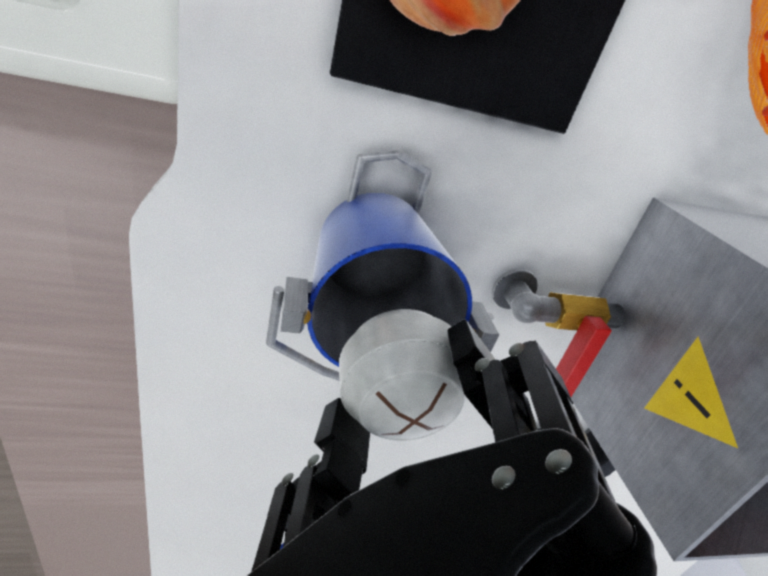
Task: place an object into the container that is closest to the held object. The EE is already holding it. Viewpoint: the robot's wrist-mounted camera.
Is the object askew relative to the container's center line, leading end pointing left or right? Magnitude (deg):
1.6° right
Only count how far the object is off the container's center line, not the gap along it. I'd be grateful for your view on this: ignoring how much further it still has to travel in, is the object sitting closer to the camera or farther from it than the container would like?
farther
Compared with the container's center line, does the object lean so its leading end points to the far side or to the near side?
near side
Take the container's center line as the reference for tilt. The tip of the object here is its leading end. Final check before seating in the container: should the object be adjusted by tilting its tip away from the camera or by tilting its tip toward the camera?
It should be adjusted by tilting its tip 1.7° away from the camera.
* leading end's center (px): [398, 346]
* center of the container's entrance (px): [391, 317]
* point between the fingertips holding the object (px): [407, 387]
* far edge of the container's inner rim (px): [404, 371]
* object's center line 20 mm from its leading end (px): [407, 387]
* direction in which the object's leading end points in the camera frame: [-0.12, -0.59, 0.80]
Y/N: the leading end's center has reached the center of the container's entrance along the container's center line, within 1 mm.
no
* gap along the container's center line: 14 mm
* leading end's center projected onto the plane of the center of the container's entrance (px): [392, 322]
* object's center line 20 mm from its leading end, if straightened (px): [408, 385]
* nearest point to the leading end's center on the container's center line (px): [397, 341]
